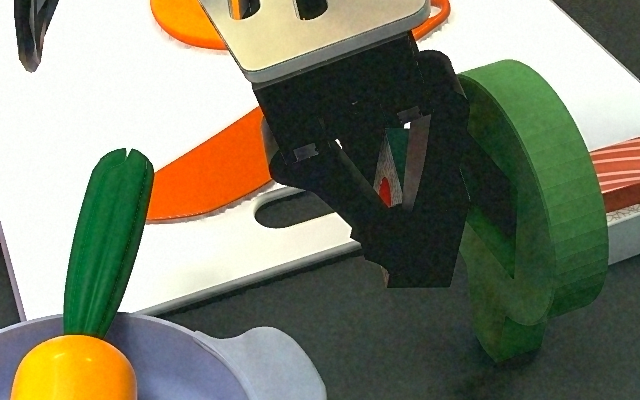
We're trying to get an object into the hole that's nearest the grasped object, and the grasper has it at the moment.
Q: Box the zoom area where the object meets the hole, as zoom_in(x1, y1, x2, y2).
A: zoom_in(330, 40, 620, 330)
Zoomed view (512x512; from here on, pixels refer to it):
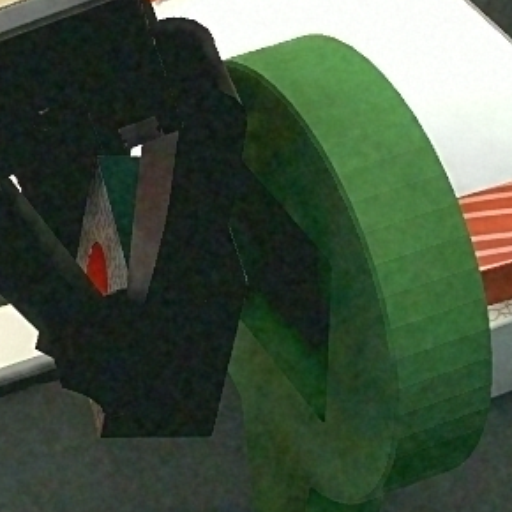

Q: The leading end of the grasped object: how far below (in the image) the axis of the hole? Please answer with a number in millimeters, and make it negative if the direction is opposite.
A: -1.8

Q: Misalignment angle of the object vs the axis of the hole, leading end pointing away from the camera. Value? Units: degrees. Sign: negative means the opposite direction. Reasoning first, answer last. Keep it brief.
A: If it were straight, the object would be seen about 70° from end-on
It's seen about 75° from end-on
Its tail end leans 75 - 70 = 5° further from the camera, so its leading end points nearer to the camera
Answer: -5

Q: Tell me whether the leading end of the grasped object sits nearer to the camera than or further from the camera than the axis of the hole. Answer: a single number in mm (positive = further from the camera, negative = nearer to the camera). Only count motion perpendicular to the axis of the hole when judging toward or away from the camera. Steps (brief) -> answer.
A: Leading end at [209, 296], hole at [276, 284]
Gap along the axis ≈ 11.6 mm
Pushed straight in, it lands at [267, 277]
Its miss has a component of 6.0 px further from the camera
Scale that way ≈ 2.09 px/mm
Offset = 6.0 / 2.09 = 2.9 mm
Answer: 2.9

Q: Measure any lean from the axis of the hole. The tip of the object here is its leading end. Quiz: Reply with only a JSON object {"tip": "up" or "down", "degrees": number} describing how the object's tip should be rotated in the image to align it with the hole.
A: {"tip": "up", "degrees": 18}

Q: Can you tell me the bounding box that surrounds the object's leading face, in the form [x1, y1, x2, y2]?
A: [174, 153, 249, 441]

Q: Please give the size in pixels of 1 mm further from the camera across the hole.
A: 2.1

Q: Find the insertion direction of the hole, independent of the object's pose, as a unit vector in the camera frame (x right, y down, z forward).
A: [0.92, -0.29, 0.25]

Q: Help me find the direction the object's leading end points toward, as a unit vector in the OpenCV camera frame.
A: [0.99, 0.00, 0.16]

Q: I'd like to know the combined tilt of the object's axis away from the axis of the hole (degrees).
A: 18
